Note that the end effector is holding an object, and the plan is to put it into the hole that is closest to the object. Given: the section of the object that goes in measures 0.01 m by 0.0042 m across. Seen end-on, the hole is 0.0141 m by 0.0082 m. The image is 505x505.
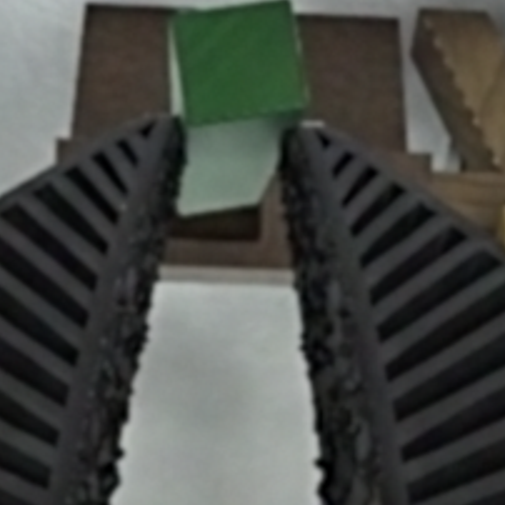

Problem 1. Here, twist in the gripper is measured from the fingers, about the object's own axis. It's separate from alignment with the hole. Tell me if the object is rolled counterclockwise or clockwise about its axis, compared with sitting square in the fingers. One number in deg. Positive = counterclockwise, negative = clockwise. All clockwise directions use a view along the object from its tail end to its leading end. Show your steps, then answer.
Across its leading end, its midline runs from [177, 203] to [257, 191]
Square in the fingers, that would run from [176, 195] to [258, 199]
So it's rolled about 12° counterclockwise
So: 12

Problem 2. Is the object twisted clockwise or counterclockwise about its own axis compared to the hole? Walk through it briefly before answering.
Across its leading end, its midline runs from [177, 203] to [257, 191]
Matched to the hole, that would run from [176, 195] to [258, 198]
So it's rolled about 11° counterclockwise
So: counterclockwise

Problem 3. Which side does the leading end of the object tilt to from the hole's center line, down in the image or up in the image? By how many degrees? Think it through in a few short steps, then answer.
Leading end at [217, 197]
50 mm back along its center line: [229, 121]
If it were straight, that would be at [230, 123]
The difference has a component of 1.9 px up in the image
At about 10.43 px/mm, that's 1.9 / 10.43 = 0.2 mm
Its tail end leans asin(0.2 / 50) = 0° that way
So: 0°

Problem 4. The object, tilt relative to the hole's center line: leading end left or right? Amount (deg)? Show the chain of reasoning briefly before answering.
Leading end at [217, 197]
50 mm back along its center line: [229, 121]
If it were straight, that would be at [230, 123]
The difference has a component of 0.7 px left
At about 10.6 px/mm, that's 0.7 / 10.6 = 0.1 mm
Its tail end leans asin(0.1 / 50) = 0° that way
So: 0°

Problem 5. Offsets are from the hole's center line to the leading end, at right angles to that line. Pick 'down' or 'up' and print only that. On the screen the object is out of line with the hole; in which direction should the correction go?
up

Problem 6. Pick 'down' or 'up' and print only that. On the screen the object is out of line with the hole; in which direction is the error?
down
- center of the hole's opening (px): [213, 212]
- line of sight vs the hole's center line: 8°

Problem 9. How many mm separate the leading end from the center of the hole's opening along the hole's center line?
Unclear from nearly end-on: about 19 to 45 mm. A look from the side would settle it.
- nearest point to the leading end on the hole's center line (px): [219, 179]
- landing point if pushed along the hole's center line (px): [212, 228]
